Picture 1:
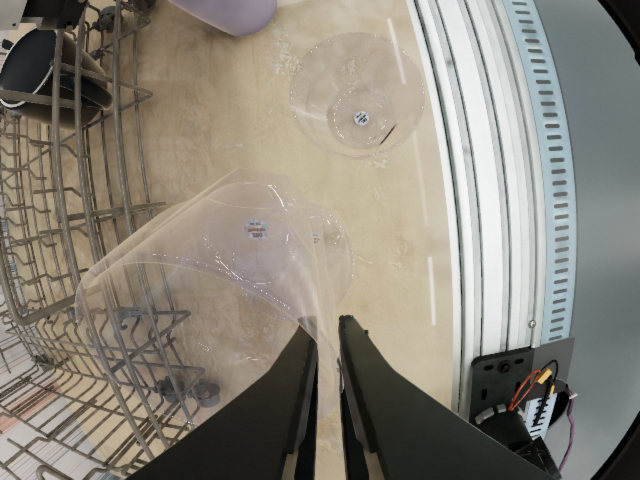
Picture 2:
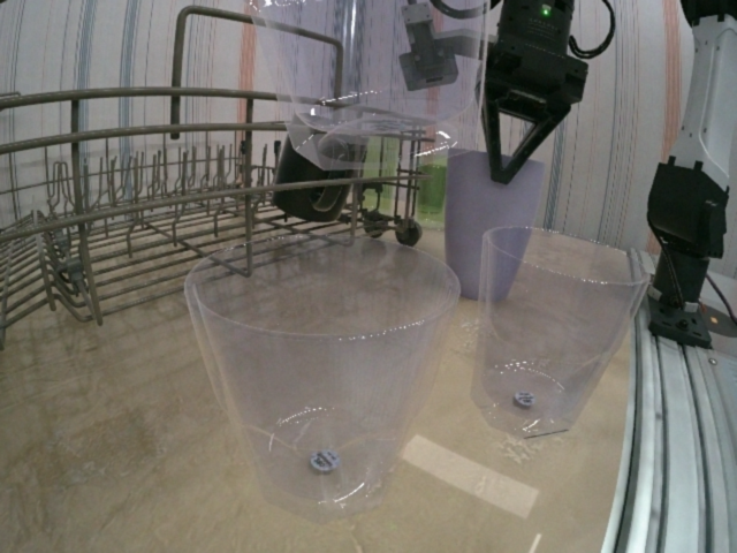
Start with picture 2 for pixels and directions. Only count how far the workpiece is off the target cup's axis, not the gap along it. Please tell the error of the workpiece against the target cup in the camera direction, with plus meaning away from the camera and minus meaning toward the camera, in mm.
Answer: +23 mm
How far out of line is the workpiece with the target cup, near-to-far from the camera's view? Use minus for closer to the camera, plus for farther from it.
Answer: +23 mm
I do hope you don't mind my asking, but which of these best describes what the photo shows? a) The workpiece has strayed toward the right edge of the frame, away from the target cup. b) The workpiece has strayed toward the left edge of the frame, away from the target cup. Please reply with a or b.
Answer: a
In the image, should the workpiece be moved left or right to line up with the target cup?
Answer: Left
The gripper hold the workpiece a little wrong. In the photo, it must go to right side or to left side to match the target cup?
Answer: Left side
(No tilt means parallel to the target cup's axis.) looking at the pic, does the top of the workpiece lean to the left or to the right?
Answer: left
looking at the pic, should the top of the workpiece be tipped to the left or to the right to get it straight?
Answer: right
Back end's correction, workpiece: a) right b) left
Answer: a
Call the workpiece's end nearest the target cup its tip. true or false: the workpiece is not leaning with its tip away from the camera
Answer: false
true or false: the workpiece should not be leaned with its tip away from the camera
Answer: true
